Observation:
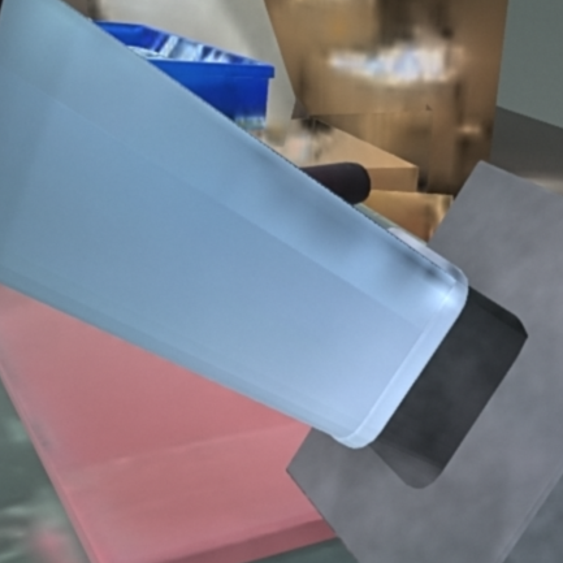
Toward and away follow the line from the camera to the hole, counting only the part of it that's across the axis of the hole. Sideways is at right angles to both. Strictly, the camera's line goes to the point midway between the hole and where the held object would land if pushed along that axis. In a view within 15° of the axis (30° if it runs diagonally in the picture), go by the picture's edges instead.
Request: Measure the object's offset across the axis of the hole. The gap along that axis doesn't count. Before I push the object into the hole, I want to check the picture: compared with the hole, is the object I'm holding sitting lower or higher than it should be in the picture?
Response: higher
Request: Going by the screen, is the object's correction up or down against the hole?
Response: The correction is down on the screen.
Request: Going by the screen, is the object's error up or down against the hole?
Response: The error is up on the screen.
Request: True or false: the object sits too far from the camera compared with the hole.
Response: True
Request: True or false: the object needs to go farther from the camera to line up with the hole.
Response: False
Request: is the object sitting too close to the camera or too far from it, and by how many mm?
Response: too far from the camera, 1.5 mm
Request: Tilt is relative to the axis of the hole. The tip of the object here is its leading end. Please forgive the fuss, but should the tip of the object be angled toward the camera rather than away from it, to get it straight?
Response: No
